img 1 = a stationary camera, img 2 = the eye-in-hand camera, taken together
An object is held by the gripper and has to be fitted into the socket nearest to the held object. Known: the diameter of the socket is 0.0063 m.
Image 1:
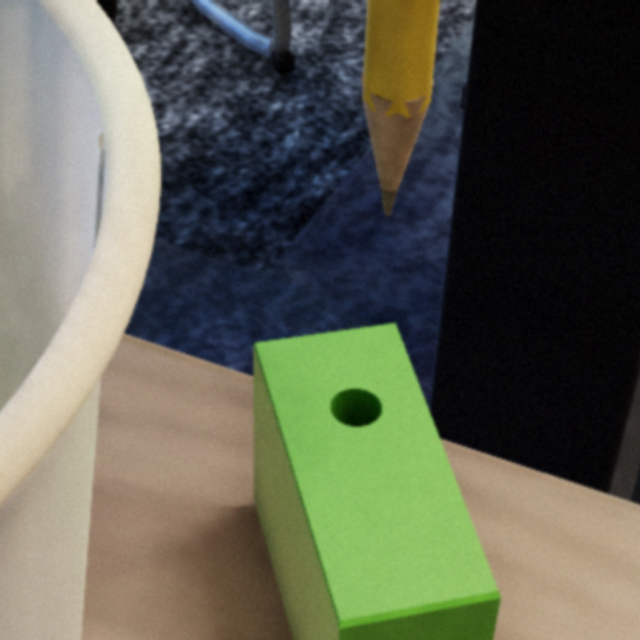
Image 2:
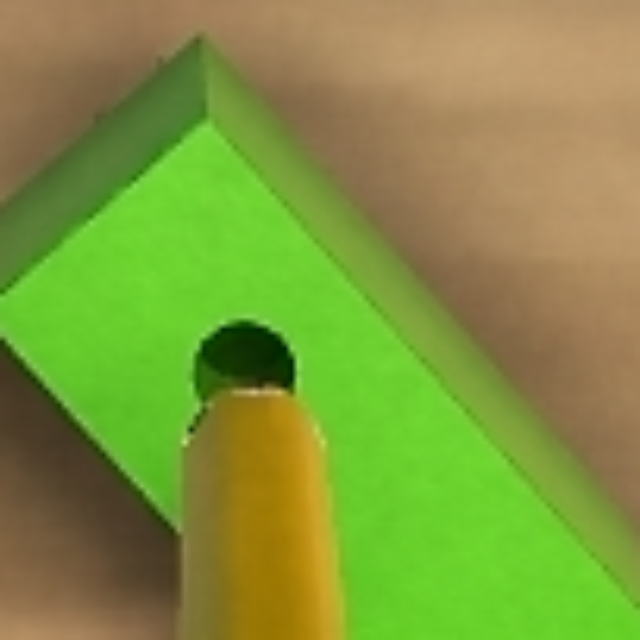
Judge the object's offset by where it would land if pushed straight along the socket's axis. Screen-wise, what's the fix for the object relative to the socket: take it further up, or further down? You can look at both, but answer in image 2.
Take it further down on the screen.
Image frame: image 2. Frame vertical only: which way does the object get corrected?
Toward the bottom
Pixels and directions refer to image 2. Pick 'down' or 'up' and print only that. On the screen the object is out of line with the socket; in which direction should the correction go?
down
